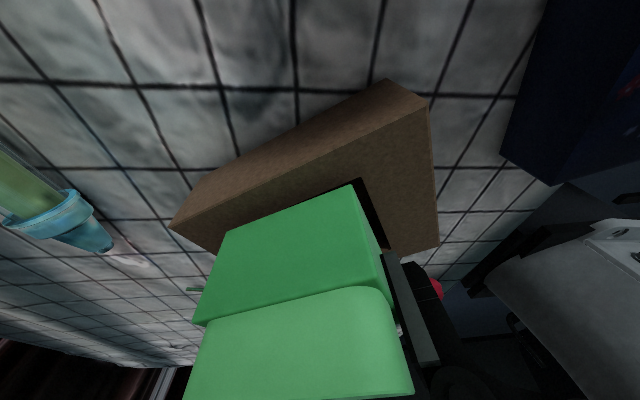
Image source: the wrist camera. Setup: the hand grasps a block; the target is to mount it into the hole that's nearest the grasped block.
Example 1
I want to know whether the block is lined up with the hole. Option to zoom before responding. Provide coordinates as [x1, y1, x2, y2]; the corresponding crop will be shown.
[110, 40, 470, 400]
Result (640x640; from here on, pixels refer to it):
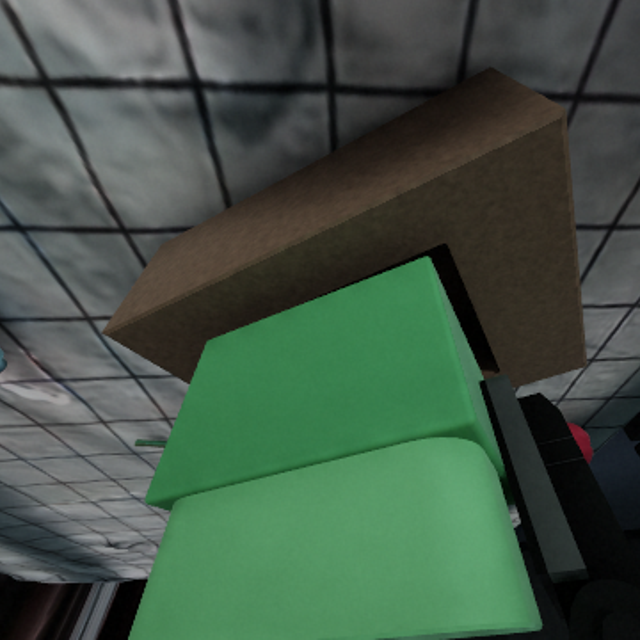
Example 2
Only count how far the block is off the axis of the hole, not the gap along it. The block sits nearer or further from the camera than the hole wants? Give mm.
Nearer, 7.5 mm.
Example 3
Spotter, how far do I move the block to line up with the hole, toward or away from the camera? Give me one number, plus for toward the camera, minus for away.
-7.5 mm
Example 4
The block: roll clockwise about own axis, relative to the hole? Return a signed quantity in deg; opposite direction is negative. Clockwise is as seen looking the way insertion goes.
+1.2
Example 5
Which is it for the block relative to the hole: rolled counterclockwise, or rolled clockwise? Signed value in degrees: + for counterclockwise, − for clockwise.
-1.2
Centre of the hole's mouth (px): [381, 354]
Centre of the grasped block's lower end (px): [363, 366]
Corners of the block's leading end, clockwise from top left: [205, 340], [428, 253], [487, 387], [325, 431]
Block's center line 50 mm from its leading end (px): [370, 591]
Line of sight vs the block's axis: 55.8 degrees
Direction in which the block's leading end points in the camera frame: [-0.05, -0.67, 0.74]
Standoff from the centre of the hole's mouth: 9.0 mm
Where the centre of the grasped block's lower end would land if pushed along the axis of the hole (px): [361, 342]
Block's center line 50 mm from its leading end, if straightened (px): [376, 590]
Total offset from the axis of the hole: 9.7 mm
